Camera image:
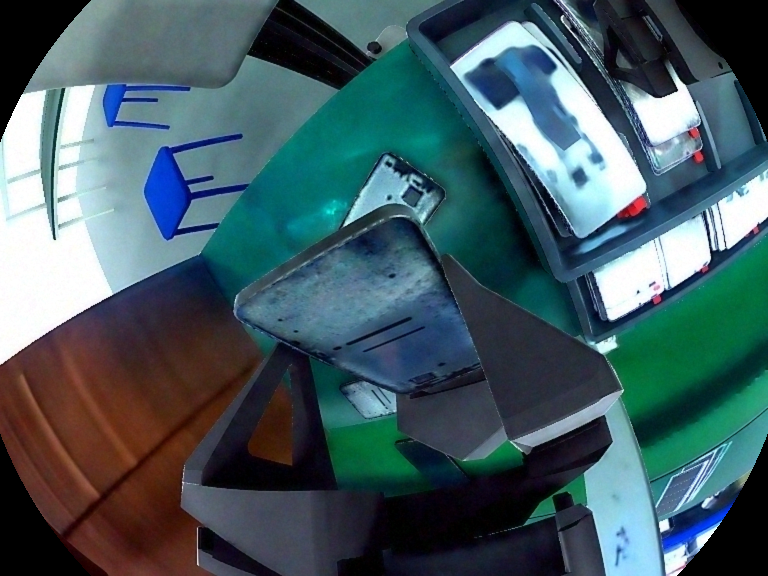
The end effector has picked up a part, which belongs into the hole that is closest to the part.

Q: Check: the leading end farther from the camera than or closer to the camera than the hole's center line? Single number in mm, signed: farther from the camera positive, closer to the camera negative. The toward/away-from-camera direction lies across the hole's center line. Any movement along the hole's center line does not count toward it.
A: +2
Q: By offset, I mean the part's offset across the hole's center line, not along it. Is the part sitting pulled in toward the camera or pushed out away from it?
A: Pushed out away from the camera, 2 mm.
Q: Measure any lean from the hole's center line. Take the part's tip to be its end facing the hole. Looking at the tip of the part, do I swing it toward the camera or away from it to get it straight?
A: Toward
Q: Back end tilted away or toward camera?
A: toward
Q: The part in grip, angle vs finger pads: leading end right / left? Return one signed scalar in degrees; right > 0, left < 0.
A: -1
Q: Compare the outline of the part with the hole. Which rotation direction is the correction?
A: Clockwise
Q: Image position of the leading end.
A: (446, 377)
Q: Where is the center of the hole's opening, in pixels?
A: (452, 381)
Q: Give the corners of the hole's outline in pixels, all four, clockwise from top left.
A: (408, 385), (500, 359), (503, 374), (409, 399)
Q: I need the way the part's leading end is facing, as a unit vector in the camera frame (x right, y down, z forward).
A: [0.46, 0.48, 0.75]
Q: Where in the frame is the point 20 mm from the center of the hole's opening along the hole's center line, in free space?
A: (441, 375)
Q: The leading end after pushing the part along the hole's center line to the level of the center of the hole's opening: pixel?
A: (450, 379)
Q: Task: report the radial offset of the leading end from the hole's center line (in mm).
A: 3 mm
